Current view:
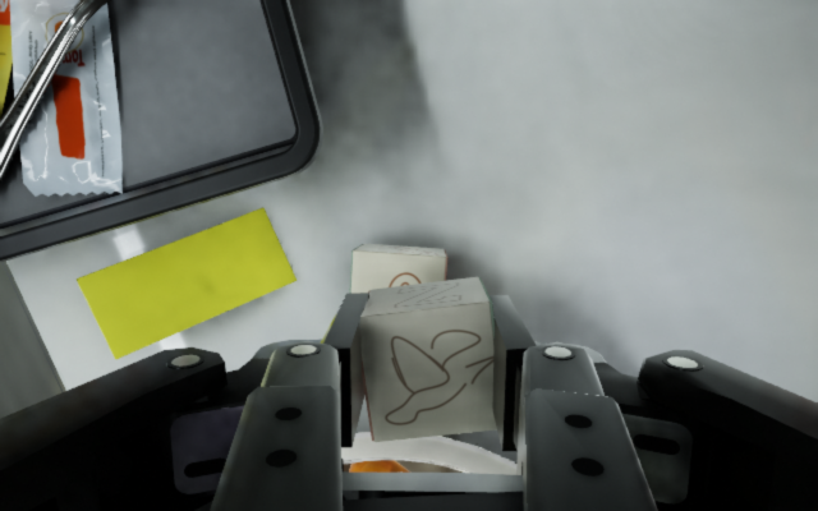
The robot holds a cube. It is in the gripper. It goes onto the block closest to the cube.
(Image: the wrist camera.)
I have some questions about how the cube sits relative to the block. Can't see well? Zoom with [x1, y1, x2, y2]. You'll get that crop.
[300, 210, 560, 470]
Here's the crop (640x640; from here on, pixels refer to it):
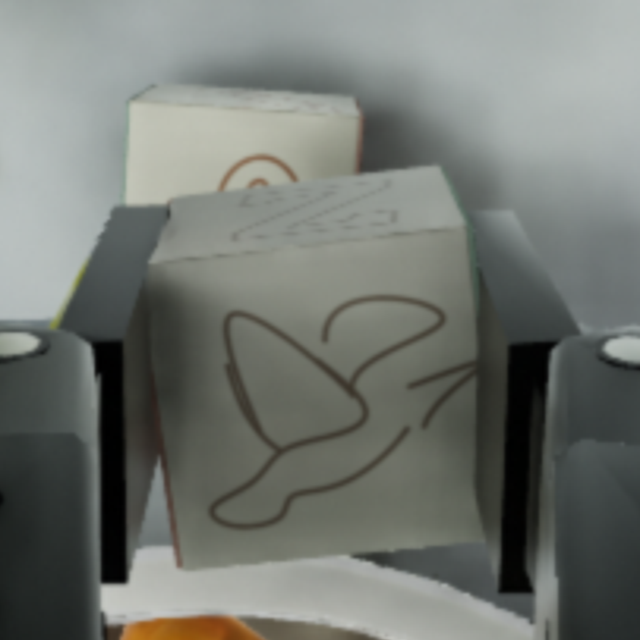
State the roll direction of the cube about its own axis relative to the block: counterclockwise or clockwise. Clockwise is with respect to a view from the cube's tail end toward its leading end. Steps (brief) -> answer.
Across its leading end, its midline runs from [187, 324] to [459, 293]
Matched to the block, that would run from [186, 298] to [459, 318]
So it's rolled about 11° counterclockwise
Final answer: Counterclockwise
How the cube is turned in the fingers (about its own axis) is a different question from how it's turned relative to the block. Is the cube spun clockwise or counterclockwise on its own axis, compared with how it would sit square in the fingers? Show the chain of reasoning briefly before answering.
Across its leading end, its midline runs from [187, 324] to [459, 293]
Square in the fingers, that would run from [186, 306] to [459, 311]
So it's rolled about 8° counterclockwise
Final answer: Counterclockwise
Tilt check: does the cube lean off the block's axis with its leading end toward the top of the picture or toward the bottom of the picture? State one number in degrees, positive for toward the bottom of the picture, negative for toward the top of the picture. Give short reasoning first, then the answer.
Leading end at [322, 308]
20 mm back along its center line: [321, 368]
If it were straight, that would be at [323, 358]
The difference has a component of 9.7 px toward the bottom of the picture
At about 10.06 px/mm, that's 9.7 / 10.06 = 1.0 mm
Its tail end leans asin(1.0 / 20) = 3° that way, so its leading end points toward the top of the picture
Final answer: -3
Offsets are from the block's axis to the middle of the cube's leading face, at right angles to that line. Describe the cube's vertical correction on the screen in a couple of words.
Move it up
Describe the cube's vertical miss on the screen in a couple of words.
Too far down
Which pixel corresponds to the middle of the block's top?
[237, 221]
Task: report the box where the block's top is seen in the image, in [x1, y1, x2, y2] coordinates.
[112, 98, 365, 343]
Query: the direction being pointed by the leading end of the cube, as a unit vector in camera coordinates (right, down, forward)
[0.04, -0.14, 0.99]
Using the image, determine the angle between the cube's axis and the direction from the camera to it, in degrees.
17
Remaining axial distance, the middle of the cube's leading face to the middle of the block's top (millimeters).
Hard to tell when looking along the axis: probably 17 to 35 mm. A side view would settle it.
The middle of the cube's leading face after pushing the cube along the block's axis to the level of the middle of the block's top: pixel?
[321, 265]
